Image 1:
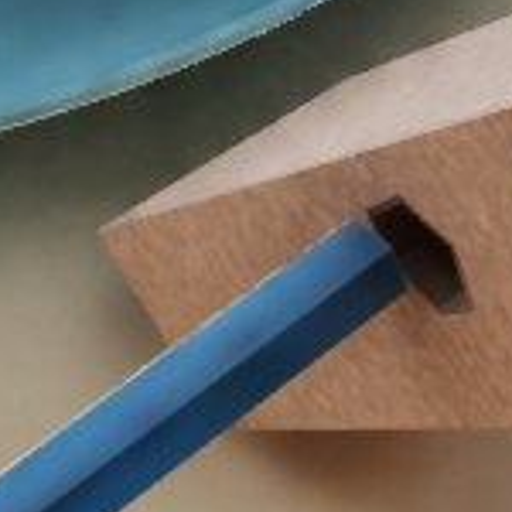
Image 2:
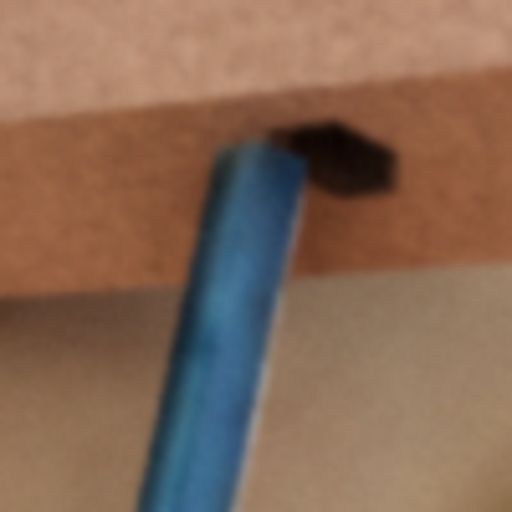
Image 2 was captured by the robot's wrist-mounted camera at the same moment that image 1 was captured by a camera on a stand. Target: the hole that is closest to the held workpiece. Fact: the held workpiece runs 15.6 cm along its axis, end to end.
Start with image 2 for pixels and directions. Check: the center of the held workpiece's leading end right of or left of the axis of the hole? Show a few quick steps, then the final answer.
Leading end at [266, 162], hole at [337, 160]
Gap along the axis ≈ 0.4 mm
Pushed straight in, it lands at [267, 157]
Its miss has a component of 68.9 px left
Scale that way ≈ 13.38 px/mm
Offset = 68.9 / 13.38 = 5.1 mm
Answer: Left

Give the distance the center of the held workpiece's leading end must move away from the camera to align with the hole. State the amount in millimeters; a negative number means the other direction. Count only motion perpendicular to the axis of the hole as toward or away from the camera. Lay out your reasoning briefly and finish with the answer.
Image 2: leading end at [266, 162], hole at [337, 160]
Image 1: leading end at [375, 252], hole at [421, 256]
Let g be the gap along the axis, d the offset away from image 2's camera, and s the offset to the right in image 2
s ≈ -5.2 mm
In image 2 it looks 1.4 mm out along the axis: 0.83 g + 0.56 d + 0.01 s = 1.4
In image 1 it looks -2.0 mm across the axis (down is positive): 0.75 d + 0.66 s = -2.0
Solving: g = 0.5 mm, d = 1.9 mm
Answer: -1.9

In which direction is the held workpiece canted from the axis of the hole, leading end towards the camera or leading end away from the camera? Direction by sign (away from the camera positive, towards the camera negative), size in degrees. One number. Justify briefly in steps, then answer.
If it were straight, the held workpiece would be seen about 56° from end-on
It's seen about 59° from end-on
Its tail end leans 59 - 56 = 3° away from the camera, so its leading end points towards the camera
Answer: -3

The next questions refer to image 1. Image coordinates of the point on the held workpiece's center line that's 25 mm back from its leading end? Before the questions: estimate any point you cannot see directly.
[97, 460]

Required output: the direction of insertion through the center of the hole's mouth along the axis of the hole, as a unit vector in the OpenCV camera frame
[0.72, -0.55, 0.43]

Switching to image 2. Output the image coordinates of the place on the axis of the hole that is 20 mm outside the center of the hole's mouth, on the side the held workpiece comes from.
[281, 397]

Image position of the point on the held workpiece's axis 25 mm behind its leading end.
[199, 467]

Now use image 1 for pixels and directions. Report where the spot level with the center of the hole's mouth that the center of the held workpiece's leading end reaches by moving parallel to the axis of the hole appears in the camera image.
[379, 249]

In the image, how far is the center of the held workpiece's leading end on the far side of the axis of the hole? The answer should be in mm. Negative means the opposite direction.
5.1

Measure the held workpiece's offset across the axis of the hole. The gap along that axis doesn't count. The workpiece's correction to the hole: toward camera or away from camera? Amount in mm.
Toward camera, 5.1 mm.

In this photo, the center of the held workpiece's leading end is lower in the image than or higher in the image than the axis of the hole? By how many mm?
Higher, 2.0 mm

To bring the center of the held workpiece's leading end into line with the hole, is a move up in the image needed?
No
